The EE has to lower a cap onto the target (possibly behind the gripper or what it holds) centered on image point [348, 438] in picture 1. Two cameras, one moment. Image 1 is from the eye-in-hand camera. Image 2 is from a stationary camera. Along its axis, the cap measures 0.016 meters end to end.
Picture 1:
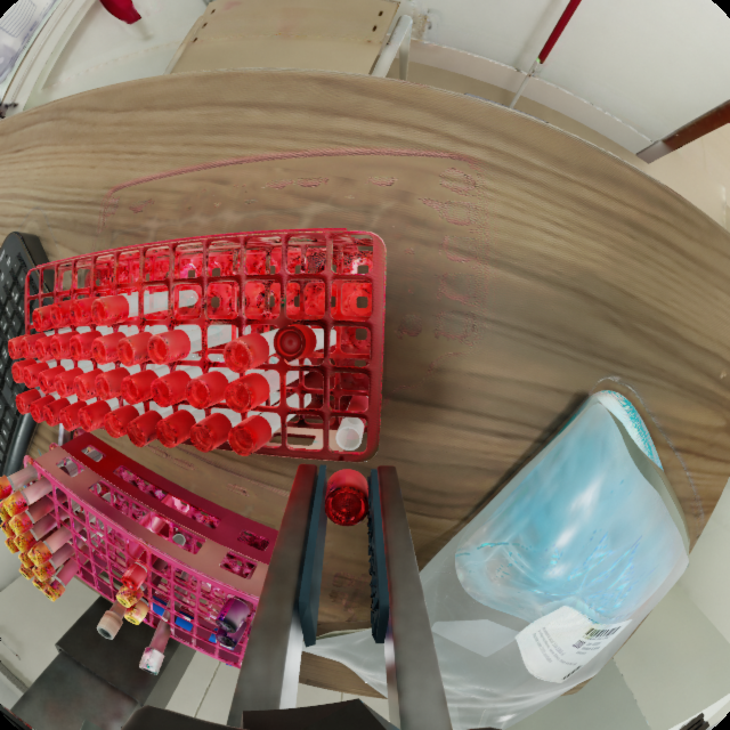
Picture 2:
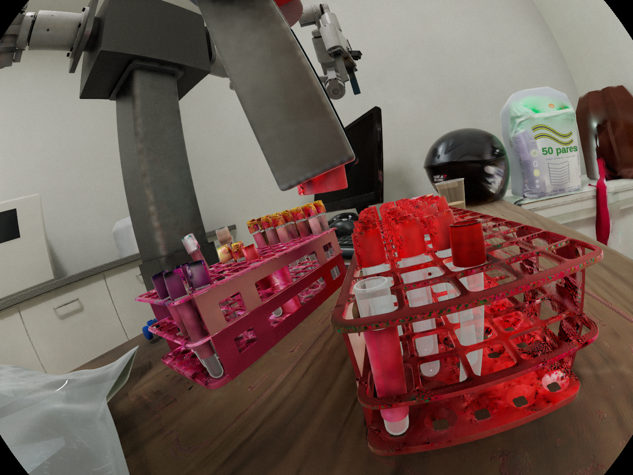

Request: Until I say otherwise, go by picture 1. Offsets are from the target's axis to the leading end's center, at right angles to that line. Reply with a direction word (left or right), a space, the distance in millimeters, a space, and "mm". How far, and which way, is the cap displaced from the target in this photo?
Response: right 4 mm

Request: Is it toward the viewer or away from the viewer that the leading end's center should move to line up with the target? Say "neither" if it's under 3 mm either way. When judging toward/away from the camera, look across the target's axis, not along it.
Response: toward

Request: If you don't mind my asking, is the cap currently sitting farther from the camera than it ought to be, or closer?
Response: farther

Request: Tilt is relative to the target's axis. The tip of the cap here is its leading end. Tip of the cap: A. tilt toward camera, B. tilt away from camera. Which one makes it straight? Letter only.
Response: A

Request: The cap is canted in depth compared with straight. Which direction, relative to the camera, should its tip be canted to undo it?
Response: Toward the camera
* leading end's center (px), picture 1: (347, 487)
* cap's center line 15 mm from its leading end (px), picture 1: (346, 506)
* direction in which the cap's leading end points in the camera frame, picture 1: [-0.03, -0.04, 1.00]
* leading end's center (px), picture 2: (323, 191)
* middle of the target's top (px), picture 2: (370, 282)
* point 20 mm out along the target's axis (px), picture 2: (355, 220)
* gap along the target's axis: 31 mm
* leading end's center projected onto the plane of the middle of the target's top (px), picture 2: (348, 290)
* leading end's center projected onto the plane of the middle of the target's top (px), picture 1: (355, 453)
